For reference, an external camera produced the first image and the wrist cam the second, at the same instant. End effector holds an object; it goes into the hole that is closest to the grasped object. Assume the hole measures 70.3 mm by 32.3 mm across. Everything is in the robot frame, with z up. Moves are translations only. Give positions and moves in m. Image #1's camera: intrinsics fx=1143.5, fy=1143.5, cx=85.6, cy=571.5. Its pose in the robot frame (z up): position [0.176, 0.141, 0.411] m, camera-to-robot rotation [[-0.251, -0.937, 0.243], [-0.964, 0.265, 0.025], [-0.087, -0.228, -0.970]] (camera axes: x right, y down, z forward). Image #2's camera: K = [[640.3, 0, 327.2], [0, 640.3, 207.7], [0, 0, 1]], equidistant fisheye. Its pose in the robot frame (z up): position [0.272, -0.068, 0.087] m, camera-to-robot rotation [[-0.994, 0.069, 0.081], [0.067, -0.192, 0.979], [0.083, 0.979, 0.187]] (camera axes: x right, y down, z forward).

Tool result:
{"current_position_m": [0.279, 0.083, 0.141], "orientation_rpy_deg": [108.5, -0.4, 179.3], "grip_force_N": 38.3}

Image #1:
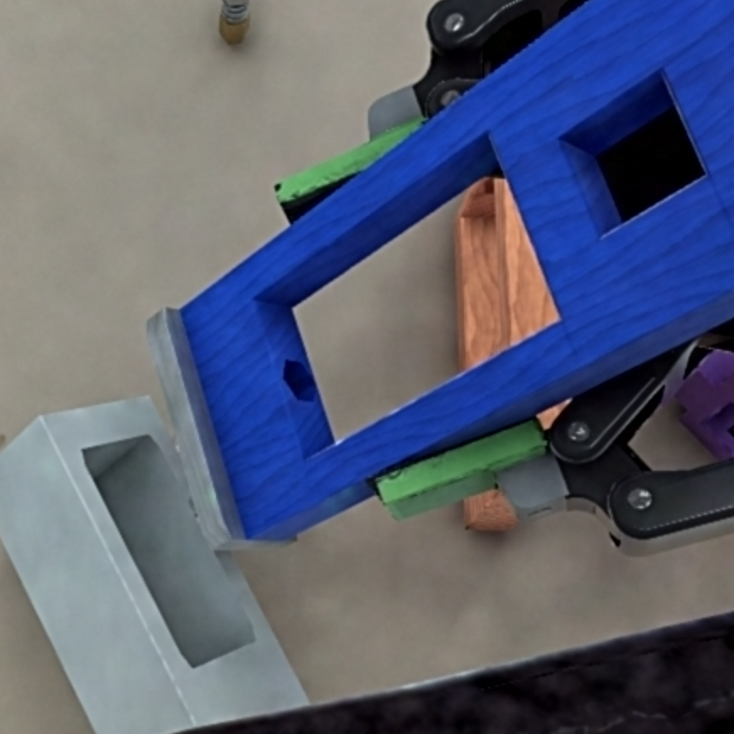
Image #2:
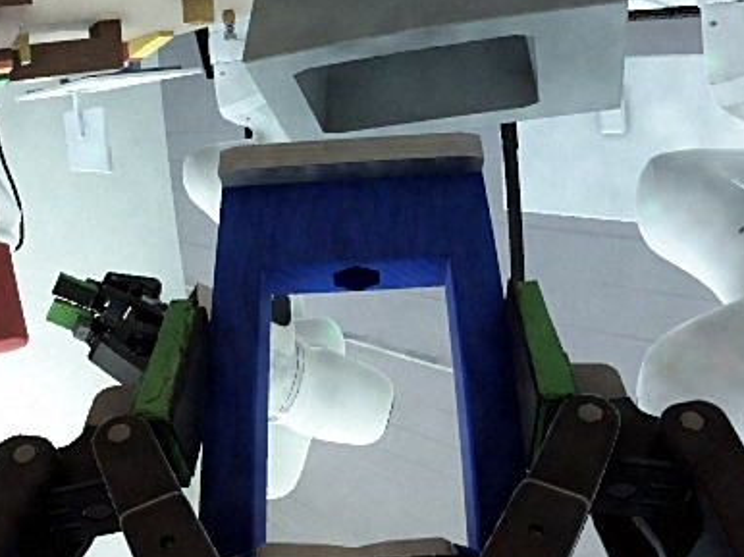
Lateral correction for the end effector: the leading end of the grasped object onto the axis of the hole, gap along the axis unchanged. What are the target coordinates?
[0.259, 0.081, 0.141]
